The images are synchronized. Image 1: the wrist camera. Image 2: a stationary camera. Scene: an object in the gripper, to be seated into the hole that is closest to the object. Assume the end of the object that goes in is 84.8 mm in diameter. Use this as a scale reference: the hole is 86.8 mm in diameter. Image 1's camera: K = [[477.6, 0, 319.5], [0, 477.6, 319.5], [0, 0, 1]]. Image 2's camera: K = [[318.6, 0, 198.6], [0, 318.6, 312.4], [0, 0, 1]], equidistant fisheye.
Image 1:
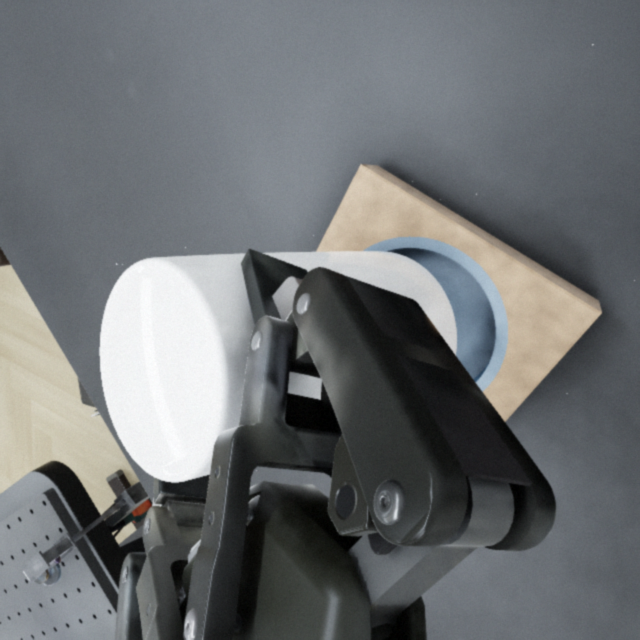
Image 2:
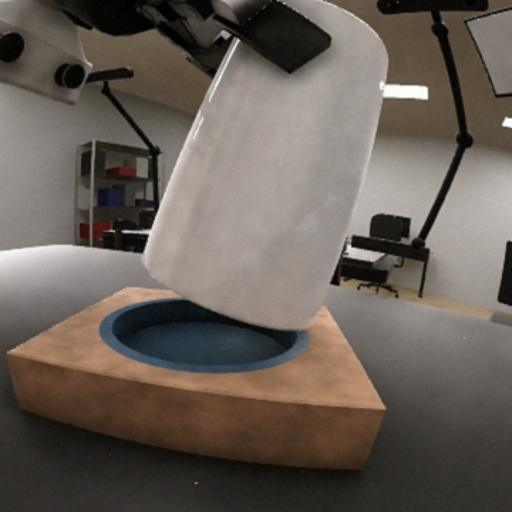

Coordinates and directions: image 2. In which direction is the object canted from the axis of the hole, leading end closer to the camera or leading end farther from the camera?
farther

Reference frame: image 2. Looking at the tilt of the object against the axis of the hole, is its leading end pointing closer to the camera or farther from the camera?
farther

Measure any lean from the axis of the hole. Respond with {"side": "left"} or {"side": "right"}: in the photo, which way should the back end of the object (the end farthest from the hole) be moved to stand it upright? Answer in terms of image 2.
{"side": "left"}

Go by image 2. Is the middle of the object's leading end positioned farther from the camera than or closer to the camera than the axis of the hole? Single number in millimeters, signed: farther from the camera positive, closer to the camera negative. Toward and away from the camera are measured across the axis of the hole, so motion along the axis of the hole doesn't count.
4

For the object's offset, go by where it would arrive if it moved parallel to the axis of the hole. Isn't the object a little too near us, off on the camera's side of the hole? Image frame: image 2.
No
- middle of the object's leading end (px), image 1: (379, 335)
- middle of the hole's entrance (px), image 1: (410, 329)
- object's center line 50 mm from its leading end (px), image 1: (315, 345)
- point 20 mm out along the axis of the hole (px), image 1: (398, 340)
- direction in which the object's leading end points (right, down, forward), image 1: [0.64, -0.06, 0.77]
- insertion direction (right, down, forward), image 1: [0.44, -0.25, 0.86]
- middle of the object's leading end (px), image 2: (229, 286)
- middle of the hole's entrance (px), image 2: (204, 323)
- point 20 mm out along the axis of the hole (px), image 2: (207, 282)
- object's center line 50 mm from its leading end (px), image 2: (267, 184)
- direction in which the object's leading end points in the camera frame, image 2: [-0.32, 0.88, 0.35]
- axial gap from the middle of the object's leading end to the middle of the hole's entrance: 18 mm
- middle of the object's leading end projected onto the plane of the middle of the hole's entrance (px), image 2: (226, 322)
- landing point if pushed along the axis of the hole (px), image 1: (390, 326)
